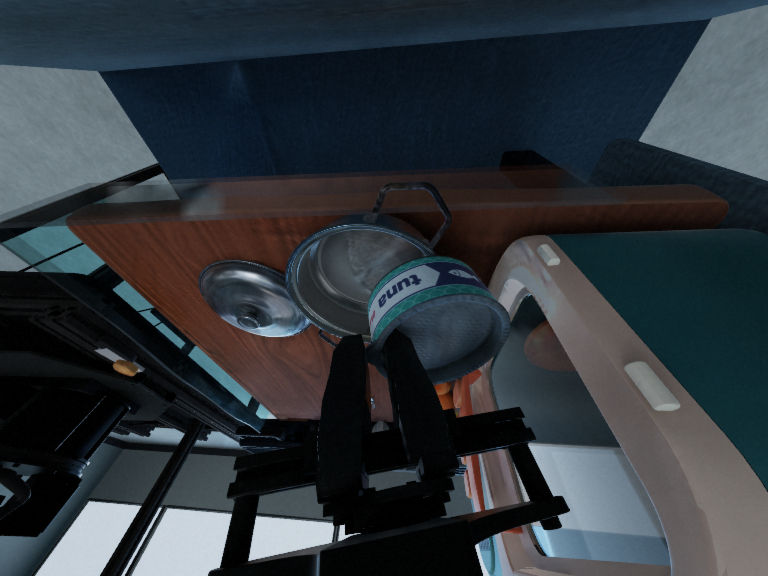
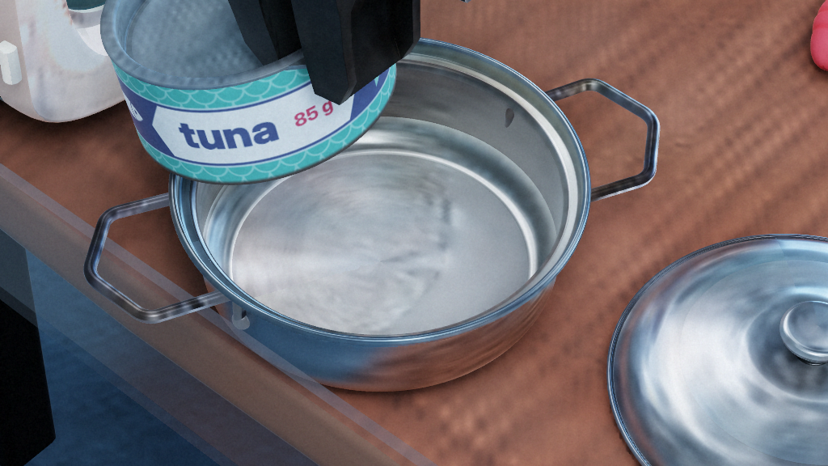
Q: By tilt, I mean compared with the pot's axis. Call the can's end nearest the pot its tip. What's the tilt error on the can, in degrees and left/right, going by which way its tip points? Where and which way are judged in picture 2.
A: 13° right
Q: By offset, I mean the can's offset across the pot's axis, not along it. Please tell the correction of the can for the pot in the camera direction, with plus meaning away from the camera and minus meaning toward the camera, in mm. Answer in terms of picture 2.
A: -20.4 mm
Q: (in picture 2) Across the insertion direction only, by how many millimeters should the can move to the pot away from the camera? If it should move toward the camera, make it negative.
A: -20.4 mm
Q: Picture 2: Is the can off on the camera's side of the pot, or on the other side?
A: the other side
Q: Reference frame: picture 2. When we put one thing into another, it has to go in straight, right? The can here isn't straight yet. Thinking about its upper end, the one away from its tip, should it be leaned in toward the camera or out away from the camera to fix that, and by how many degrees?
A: In toward the camera, 6 degrees.
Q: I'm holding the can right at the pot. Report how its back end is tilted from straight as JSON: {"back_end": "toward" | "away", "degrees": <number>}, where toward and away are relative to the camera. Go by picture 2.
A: {"back_end": "away", "degrees": 6}
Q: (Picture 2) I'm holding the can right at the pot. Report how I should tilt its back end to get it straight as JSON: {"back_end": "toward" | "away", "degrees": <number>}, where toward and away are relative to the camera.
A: {"back_end": "toward", "degrees": 6}
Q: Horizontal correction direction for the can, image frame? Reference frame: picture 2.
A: right
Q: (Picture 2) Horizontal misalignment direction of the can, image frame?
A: left
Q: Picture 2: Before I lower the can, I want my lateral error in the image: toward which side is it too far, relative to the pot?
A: The left.
